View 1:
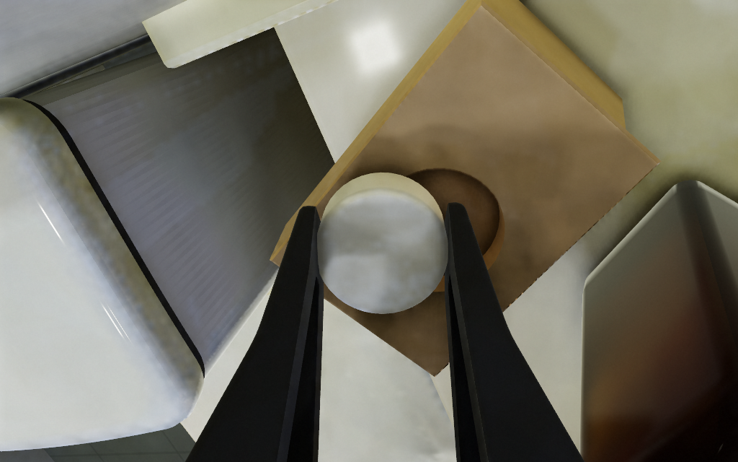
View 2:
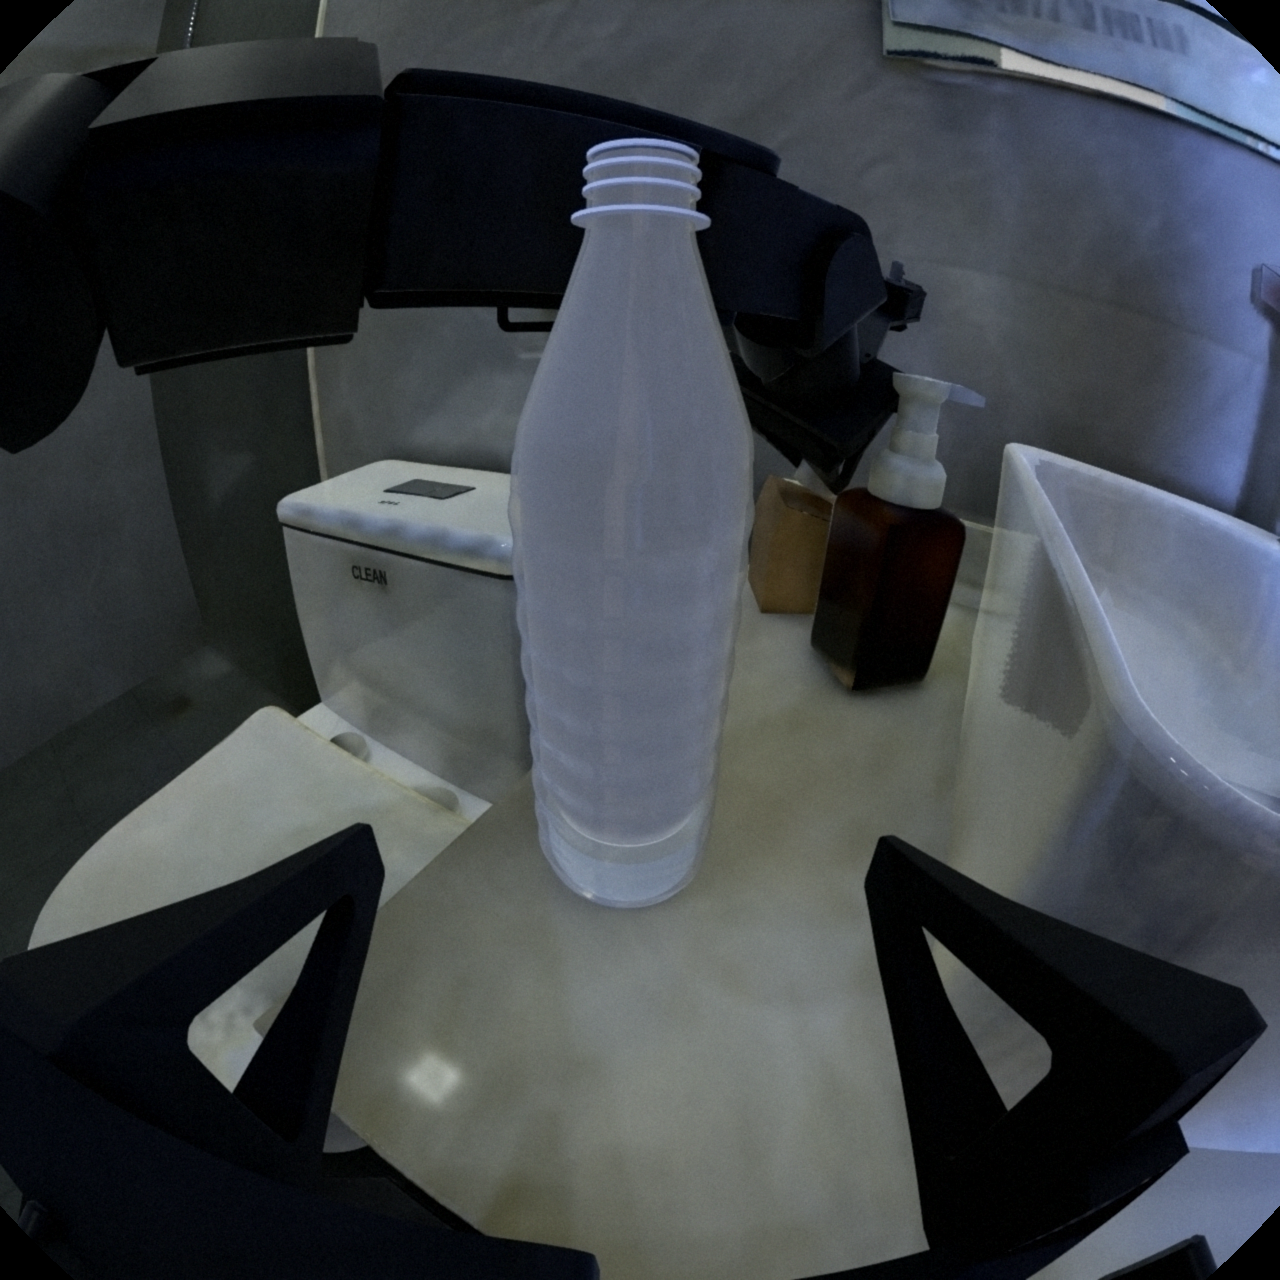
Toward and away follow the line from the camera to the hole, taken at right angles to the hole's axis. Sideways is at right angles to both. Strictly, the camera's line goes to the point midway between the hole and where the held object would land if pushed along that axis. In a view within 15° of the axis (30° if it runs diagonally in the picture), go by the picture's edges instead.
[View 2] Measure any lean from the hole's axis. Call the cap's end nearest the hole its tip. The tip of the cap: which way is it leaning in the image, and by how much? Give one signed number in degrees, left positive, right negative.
3°

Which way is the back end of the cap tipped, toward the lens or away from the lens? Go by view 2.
Away from the lens

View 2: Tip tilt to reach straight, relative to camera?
4° away from the camera.

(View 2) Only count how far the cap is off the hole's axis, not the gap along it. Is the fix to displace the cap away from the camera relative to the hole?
No

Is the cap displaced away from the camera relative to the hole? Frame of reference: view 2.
Yes

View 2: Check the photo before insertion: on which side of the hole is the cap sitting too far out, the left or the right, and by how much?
The left, 11 mm
